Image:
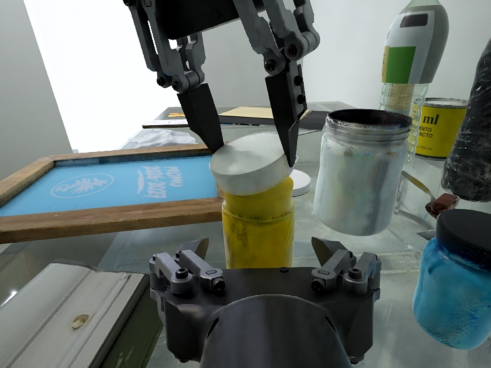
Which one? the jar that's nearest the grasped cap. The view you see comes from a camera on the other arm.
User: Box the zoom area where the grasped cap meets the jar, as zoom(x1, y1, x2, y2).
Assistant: zoom(180, 120, 340, 280)
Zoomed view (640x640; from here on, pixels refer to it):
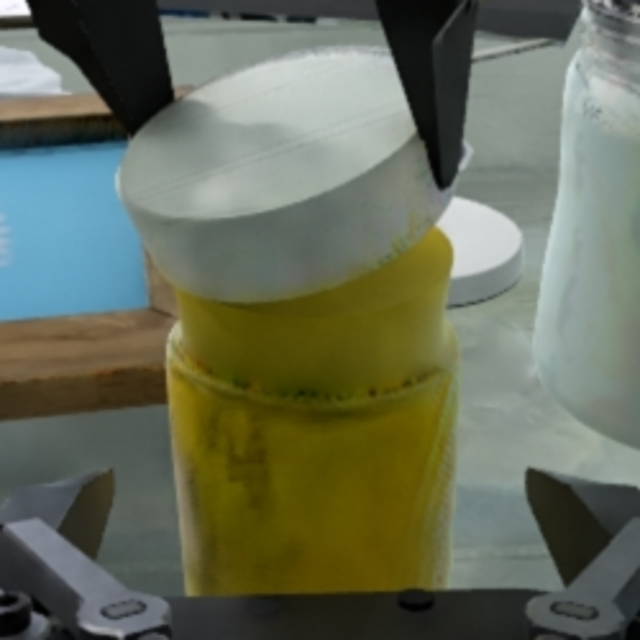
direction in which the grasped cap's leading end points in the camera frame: [0.29, 0.79, 0.54]
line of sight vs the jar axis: 64.5 deg
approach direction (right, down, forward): [0.02, 0.90, 0.44]
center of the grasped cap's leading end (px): (300, 202)
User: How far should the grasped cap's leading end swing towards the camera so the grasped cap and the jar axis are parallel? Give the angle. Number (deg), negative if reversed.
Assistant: 8.9
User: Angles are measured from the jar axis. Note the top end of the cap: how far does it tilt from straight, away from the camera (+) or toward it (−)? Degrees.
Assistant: -8.9°
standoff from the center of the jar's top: 0.0112 m
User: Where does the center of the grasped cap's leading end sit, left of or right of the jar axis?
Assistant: left
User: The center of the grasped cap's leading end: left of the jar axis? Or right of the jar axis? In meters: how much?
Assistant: left, 0.0019 m
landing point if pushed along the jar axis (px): (300, 257)
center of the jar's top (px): (310, 248)
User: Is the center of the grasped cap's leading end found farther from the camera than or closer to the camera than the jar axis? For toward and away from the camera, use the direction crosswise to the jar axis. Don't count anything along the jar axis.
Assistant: closer
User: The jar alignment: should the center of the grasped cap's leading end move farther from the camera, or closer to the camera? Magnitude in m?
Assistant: farther, 0.0040 m
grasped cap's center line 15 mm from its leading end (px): (277, 131)
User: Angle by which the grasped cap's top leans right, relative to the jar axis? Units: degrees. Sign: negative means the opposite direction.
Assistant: -15.1
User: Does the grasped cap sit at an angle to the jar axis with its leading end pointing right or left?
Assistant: right
